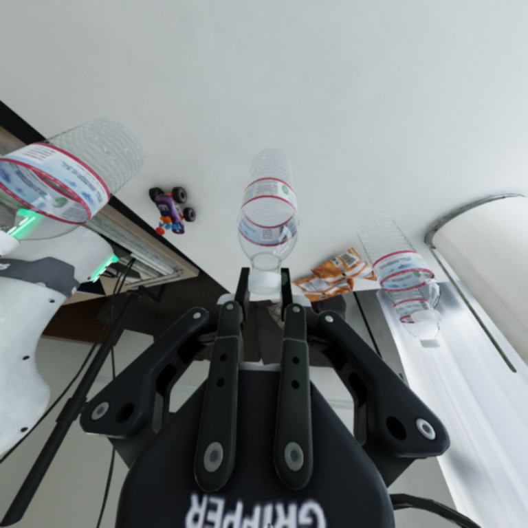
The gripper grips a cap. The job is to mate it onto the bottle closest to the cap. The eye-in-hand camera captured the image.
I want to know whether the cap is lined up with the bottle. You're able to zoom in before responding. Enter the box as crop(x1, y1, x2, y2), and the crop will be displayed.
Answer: crop(210, 210, 310, 310)
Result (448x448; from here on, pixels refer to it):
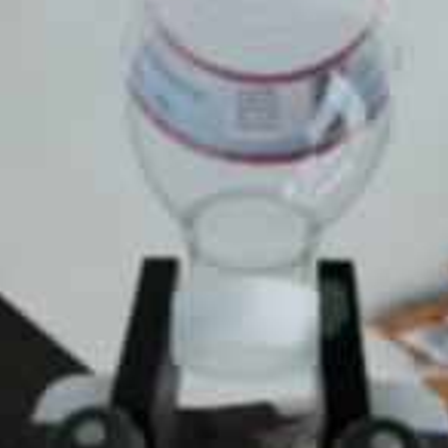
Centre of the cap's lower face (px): (247, 302)
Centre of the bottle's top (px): (248, 281)
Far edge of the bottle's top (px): (246, 311)
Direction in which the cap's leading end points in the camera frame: [0.04, -0.91, 0.41]
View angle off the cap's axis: 70.7 degrees
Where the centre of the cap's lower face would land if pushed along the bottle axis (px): (248, 287)
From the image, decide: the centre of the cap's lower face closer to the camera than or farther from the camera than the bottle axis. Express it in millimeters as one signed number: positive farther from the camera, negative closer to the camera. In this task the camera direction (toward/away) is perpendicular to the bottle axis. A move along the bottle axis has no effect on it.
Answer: 2.3
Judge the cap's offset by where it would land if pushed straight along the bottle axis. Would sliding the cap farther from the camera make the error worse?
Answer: Yes
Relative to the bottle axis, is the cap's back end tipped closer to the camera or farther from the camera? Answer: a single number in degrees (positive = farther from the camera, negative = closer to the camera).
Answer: 11.4
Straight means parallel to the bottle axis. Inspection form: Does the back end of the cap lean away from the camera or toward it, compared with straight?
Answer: The back end leans 11.4° away from the camera.
